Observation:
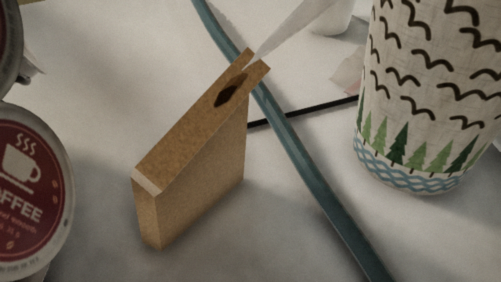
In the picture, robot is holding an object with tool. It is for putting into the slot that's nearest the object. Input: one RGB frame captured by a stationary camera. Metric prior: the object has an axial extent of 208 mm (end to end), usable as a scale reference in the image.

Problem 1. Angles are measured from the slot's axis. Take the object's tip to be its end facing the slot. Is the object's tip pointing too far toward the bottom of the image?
No
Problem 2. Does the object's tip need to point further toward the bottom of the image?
Yes
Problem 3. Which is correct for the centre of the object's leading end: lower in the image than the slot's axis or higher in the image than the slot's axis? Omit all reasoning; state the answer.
higher
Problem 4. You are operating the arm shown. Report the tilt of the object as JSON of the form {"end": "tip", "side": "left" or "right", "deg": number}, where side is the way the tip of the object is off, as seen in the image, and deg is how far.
{"end": "tip", "side": "left", "deg": 3}
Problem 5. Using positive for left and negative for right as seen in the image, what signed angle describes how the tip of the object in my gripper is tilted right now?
3°
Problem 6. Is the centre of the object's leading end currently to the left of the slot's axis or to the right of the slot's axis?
right
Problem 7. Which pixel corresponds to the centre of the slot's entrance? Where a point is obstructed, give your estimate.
(230, 88)
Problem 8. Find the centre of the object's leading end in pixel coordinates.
(258, 52)
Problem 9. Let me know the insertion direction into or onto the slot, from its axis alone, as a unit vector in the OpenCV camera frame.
[-0.31, 0.19, 0.93]
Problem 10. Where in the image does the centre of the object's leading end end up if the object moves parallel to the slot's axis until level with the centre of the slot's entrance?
(235, 79)
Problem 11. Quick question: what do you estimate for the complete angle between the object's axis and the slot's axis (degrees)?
4 degrees
